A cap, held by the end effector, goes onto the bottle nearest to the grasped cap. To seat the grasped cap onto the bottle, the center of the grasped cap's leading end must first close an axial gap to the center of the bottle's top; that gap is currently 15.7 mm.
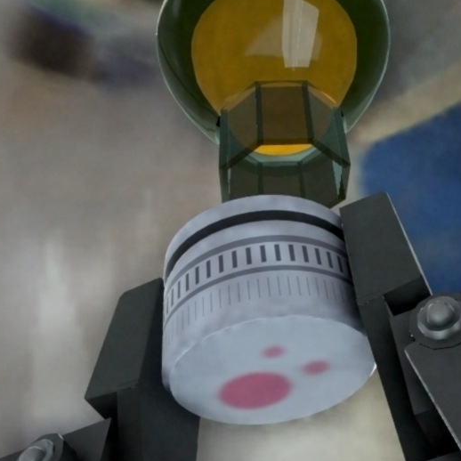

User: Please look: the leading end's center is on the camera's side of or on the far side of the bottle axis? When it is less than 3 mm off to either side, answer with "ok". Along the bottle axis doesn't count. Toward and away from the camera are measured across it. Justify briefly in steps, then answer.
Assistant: Leading end at [262, 262], bottle at [285, 184]
Gap along the axis ≈ 15.7 mm
Pushed straight on, it lands at [260, 185]
Its miss has a component of 0.8 px towards the camera
Scale that way ≈ 3.82 px/mm
Offset = 0.8 / 3.82 = 0.2 mm
So: ok

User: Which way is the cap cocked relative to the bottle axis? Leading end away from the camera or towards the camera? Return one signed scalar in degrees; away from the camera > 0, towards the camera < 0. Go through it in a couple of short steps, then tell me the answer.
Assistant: Leading end at [262, 262]
10 mm back along its center line: [268, 319]
If it were straight, that would be at [263, 323]
The difference has a component of 3.2 px towards the camera
At about 3.46 px/mm, that's 3.2 / 3.46 = 0.9 mm
Its tail end leans asin(0.9 / 10) = 5° that way, so its leading end points away from the camera
So: 5
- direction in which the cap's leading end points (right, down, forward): [-0.14, -0.65, 0.75]
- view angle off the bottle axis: 49 deg
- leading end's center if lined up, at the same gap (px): [290, 262]
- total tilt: 7 deg
